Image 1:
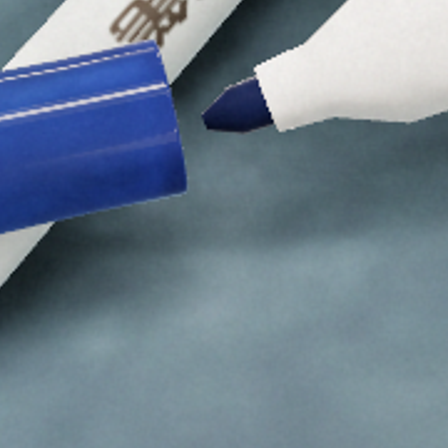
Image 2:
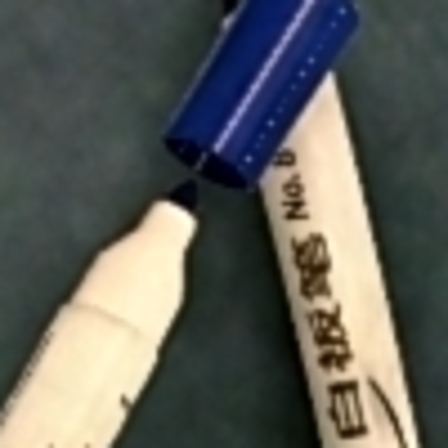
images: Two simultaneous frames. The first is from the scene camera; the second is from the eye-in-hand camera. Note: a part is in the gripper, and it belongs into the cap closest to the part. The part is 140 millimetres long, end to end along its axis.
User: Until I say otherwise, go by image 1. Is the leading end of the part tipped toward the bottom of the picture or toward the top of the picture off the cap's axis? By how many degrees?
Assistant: Down, 8 degrees
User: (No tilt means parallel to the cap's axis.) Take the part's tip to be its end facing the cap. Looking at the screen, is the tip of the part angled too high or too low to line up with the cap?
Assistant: Too low
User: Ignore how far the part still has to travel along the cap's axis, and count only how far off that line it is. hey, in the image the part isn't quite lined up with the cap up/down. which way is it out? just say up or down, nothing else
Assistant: down
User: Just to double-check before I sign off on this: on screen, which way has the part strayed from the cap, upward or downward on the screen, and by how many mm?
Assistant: Downward, 1.2 mm
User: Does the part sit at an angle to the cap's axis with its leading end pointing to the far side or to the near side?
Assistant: Far side
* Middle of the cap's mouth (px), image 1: (170, 116)
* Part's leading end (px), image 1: (204, 122)
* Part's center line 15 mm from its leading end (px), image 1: (362, 64)
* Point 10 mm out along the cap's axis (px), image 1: (279, 92)
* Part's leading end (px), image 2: (192, 183)
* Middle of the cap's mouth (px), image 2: (207, 163)
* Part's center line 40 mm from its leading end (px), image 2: (61, 418)
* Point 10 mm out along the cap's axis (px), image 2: (171, 222)
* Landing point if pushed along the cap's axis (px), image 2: (203, 165)
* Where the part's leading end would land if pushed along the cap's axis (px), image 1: (172, 129)
